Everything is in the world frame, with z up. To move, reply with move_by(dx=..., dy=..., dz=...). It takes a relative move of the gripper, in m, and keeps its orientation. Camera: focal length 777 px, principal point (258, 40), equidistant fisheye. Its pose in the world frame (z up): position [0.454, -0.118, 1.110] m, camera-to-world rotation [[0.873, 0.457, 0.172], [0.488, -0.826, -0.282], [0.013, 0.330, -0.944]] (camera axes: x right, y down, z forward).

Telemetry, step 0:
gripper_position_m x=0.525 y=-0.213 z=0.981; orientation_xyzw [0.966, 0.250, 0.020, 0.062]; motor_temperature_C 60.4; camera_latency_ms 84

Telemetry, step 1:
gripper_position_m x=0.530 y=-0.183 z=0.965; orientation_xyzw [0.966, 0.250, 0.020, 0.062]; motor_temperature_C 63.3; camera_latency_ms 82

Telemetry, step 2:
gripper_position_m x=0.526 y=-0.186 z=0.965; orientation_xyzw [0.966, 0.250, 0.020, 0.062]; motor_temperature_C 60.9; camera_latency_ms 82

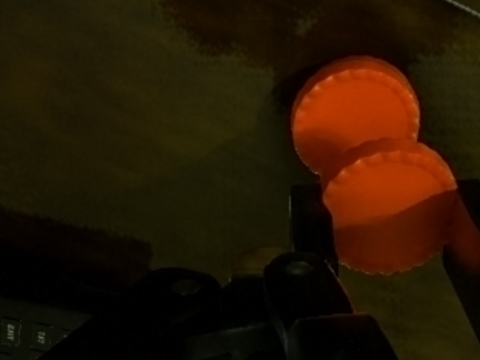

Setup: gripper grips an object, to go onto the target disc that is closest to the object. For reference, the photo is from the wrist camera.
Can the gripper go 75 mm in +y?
move_by(dx=0.000, dy=0.075, dz=0.000)
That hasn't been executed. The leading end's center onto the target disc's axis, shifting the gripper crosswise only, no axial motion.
move_by(dx=-0.006, dy=0.003, dz=0.000)
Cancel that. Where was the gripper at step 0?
x=0.525 y=-0.213 z=0.981
